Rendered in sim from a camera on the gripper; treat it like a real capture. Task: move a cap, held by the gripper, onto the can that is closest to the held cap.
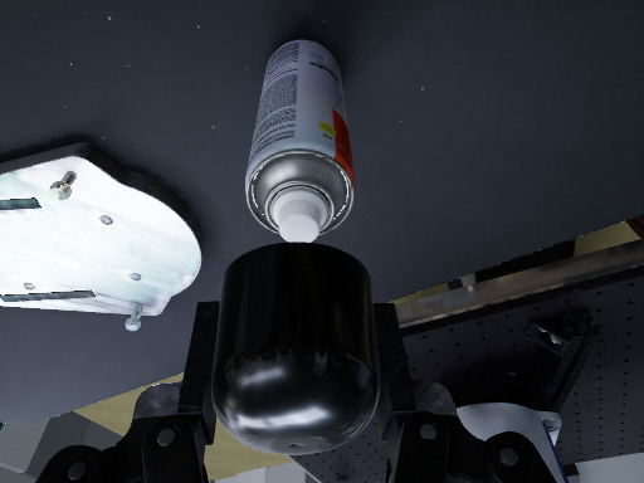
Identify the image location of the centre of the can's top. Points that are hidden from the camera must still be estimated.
[299, 230]
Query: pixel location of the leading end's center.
[297, 289]
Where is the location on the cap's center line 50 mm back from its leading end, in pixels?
[296, 436]
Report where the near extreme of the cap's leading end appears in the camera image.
[298, 241]
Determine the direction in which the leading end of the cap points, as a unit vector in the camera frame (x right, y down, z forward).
[-0.03, -0.77, 0.64]
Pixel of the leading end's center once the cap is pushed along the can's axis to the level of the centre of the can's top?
[298, 220]
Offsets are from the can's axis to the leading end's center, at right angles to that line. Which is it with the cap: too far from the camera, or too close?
Too close to the camera, 5.6 mm.
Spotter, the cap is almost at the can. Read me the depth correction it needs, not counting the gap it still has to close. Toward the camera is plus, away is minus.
-5.6 mm
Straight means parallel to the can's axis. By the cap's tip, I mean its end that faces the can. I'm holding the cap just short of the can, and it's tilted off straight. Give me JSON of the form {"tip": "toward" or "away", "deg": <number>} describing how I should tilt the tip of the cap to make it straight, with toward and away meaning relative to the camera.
{"tip": "away", "deg": 7.6}
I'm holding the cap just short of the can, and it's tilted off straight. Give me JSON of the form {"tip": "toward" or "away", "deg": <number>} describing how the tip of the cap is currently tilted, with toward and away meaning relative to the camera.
{"tip": "toward", "deg": 7.6}
